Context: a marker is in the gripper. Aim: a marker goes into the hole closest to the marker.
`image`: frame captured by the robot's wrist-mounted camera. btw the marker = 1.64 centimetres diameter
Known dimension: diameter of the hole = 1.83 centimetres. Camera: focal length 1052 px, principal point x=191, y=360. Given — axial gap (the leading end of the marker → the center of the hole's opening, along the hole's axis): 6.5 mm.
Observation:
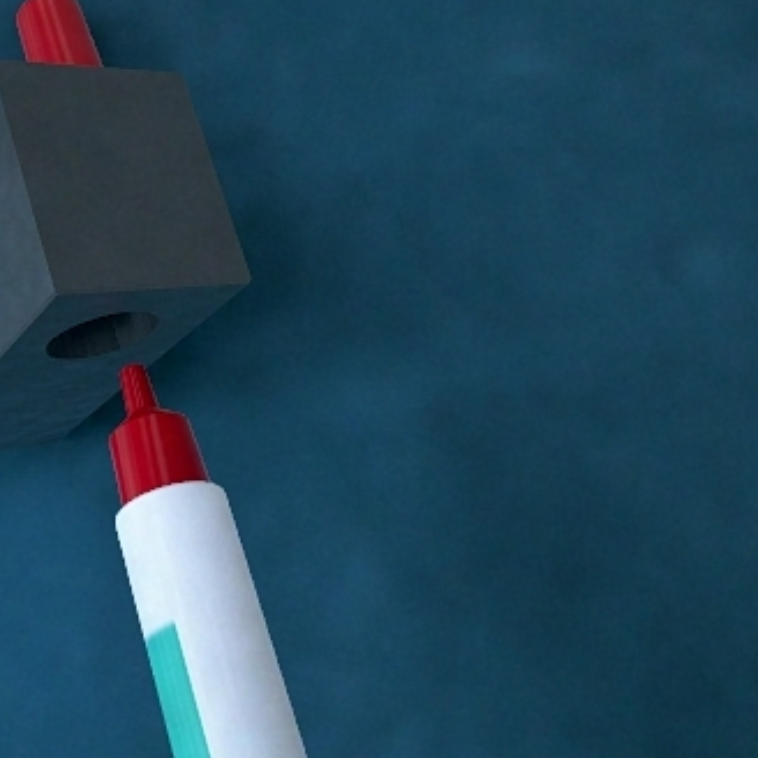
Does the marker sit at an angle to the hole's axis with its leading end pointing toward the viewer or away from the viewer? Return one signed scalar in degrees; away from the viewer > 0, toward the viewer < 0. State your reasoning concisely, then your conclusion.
If it were straight, the marker would be seen about 74° from end-on
It's seen about 62° from end-on
Its tail end leans 74 - 62 = 12° toward the viewer, so its leading end points away from the viewer
So: 12

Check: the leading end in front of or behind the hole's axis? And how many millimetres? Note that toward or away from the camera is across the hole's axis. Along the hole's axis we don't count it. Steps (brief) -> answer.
Leading end at x=131, y=369, hole at x=102, y=336
Gap along the axis ≈ 6.5 mm
Pushed straight in, it lands at x=120, y=331
Its miss has a component of 0.2 px away from the viewer
Scale that way ≈ 2.02 px/mm
Offset = 0.2 / 2.02 = 0.1 mm
So: Behind, 0.1 mm
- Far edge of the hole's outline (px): x=108, y=353
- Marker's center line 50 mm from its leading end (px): x=221, y=690
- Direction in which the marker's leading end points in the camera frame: [-0.26, -0.85, 0.46]
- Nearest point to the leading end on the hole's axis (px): x=113, y=374
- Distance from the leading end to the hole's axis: 2.9 mm
